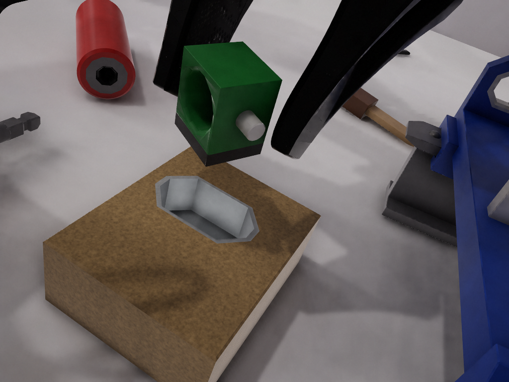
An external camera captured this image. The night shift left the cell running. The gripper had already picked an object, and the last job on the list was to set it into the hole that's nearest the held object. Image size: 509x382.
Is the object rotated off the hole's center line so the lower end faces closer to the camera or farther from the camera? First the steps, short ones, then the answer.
Lower end at (217, 139)
20 mm back along its center line: (228, 85)
If it were straight, that would be at (231, 83)
The difference has a component of 2.6 px closer to the camera
At about 1.5 px/mm, that's 2.6 / 1.5 = 1.7 mm
Its back end leans asin(1.7 / 20) = 5° that way, so its lower end points farther from the camera
=> farther
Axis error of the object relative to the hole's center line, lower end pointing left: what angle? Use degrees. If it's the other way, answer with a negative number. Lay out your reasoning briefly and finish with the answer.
Lower end at (217, 139)
20 mm back along its center line: (228, 85)
If it were straight, that would be at (231, 83)
The difference has a component of 2.4 px left
At about 3.45 px/mm, that's 2.4 / 3.45 = 0.7 mm
Its back end leans asin(0.7 / 20) = 2° that way, so its lower end points right
=> -2
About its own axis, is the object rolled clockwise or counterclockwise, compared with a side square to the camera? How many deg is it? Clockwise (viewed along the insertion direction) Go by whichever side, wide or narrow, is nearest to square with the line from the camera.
counterclockwise, 36°
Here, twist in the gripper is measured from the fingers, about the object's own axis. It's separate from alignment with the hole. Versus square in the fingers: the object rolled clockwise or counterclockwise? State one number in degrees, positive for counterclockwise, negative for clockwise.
-27
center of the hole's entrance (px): (206, 207)
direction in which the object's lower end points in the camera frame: [-0.22, 0.70, 0.68]
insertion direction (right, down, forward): [-0.26, 0.75, 0.61]
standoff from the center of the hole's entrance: 28.3 mm
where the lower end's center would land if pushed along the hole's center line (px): (200, 204)
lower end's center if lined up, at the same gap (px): (223, 142)
